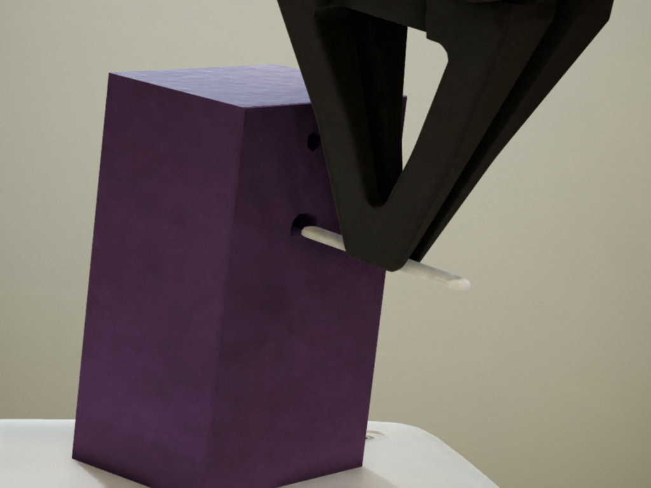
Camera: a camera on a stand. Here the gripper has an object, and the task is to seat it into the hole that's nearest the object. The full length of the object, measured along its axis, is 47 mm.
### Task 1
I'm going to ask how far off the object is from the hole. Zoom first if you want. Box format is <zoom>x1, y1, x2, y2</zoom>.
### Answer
<zoom>240, 160, 360, 280</zoom>
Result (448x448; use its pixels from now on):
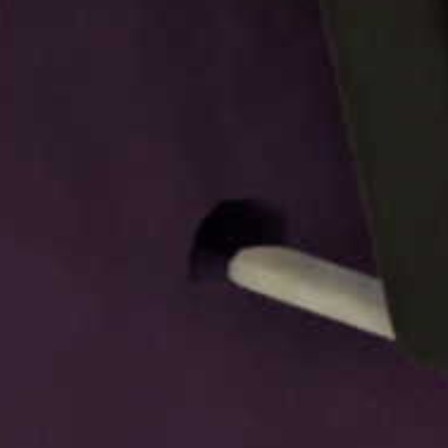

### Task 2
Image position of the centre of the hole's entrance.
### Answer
(240, 237)

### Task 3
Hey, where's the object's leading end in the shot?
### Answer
(238, 254)

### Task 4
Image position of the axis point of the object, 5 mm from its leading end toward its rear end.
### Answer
(302, 276)

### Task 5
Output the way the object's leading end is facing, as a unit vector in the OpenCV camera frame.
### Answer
[-0.82, -0.29, 0.50]

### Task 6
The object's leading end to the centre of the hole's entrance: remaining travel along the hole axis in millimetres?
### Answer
3.8 mm

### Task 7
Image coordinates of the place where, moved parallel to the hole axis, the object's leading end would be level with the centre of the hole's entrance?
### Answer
(194, 241)

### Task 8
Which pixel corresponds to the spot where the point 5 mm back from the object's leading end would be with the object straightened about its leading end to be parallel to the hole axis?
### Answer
(296, 271)

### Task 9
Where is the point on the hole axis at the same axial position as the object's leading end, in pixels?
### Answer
(283, 250)

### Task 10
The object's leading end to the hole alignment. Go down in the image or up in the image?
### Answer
up

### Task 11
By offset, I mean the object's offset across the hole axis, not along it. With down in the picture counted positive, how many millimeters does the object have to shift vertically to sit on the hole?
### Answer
-1.1 mm

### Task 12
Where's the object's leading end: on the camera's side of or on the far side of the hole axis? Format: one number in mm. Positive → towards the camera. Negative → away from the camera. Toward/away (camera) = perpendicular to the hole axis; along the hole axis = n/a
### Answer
4.3

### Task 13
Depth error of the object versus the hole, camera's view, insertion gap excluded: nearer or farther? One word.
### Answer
nearer

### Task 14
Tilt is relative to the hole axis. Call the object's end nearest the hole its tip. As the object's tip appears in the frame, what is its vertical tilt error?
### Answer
Tip tilted up

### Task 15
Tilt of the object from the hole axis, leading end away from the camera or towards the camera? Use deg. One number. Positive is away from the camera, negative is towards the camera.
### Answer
-9

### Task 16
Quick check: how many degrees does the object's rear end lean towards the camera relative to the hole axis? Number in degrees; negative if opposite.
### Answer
-9

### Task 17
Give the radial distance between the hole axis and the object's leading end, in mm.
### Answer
4.5
